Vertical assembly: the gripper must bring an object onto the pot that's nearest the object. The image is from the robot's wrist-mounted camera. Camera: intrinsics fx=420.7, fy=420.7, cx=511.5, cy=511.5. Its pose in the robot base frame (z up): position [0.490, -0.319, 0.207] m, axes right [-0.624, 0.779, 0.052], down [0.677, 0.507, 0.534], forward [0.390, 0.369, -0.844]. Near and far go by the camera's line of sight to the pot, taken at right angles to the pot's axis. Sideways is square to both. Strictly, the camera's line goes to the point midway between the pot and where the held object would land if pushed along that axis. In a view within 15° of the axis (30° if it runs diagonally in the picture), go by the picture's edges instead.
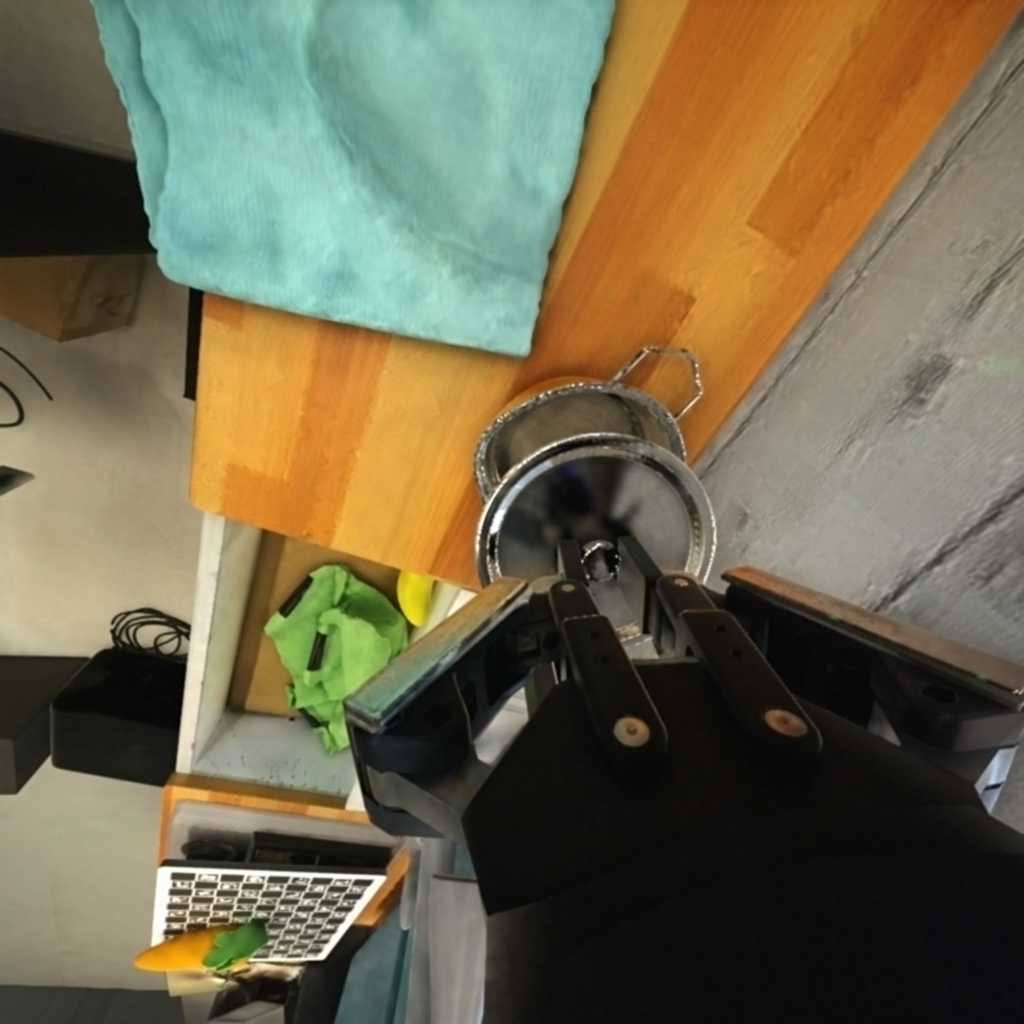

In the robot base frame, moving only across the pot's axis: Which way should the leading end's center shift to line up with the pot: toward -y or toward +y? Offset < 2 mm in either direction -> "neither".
-y
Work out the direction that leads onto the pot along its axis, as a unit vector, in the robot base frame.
[0.00, 0.00, -1.00]
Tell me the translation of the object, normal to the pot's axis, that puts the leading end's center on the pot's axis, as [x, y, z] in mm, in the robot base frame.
[-9.2, -7.2, 0.0]
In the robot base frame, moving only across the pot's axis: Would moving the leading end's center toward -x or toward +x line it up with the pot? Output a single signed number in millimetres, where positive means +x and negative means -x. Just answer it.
-9
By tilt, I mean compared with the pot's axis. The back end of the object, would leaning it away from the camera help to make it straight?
Yes
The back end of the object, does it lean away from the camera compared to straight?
No
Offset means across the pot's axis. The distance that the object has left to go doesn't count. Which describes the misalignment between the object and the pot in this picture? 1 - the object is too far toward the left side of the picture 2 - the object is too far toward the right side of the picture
1
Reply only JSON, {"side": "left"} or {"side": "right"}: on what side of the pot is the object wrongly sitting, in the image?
{"side": "left"}
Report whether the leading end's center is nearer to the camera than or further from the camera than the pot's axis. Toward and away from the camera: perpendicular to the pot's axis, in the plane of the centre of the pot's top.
Further
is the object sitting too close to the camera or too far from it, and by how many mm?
too far from the camera, 11 mm
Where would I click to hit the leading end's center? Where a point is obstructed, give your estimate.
[593, 550]
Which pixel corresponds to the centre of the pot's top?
[579, 484]
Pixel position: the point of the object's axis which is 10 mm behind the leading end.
[598, 560]
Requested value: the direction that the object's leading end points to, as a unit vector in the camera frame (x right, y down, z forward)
[-0.01, -0.32, 0.95]
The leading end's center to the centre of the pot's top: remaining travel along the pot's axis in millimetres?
37 mm
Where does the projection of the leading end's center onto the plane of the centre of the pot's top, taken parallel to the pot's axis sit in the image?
[577, 504]
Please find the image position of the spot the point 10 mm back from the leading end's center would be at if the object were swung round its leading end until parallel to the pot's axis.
[598, 565]
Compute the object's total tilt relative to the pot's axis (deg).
14°
